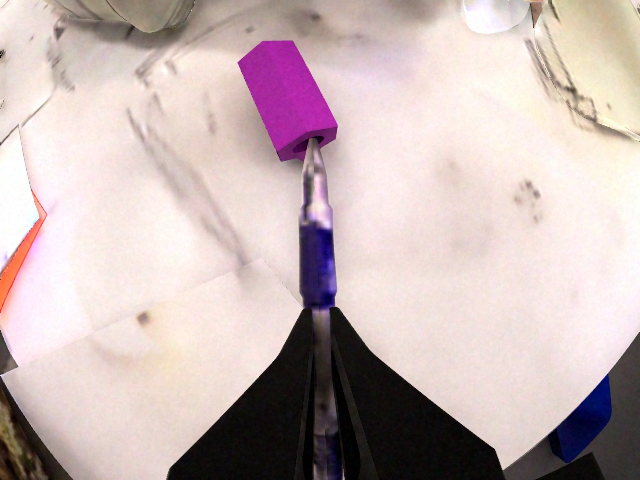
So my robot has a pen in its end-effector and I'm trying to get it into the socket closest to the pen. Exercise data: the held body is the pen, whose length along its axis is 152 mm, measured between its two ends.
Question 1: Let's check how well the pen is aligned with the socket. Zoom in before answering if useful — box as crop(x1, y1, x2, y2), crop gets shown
crop(240, 60, 420, 240)
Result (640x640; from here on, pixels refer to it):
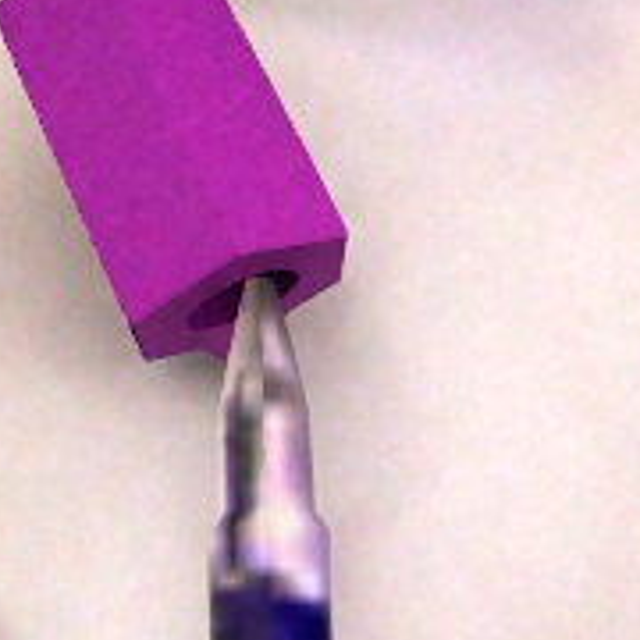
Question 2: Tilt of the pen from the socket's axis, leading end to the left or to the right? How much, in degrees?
21° right
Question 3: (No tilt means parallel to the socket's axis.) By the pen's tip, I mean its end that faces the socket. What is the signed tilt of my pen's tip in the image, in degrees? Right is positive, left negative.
21°
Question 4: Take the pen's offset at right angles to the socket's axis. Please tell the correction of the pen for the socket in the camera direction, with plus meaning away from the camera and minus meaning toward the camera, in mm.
+6.2 mm
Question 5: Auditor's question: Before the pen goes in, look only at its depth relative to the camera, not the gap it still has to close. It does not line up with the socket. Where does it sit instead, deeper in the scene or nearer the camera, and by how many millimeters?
Nearer the camera, 6.2 mm
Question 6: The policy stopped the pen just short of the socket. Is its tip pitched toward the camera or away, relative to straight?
Its tip is pitched away from the camera.
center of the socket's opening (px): [242, 301]
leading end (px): [259, 281]
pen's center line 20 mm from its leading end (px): [267, 470]
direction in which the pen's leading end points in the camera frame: [-0.04, -1.00, 0.03]
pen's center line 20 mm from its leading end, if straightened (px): [340, 454]
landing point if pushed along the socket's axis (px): [256, 274]
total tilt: 22°
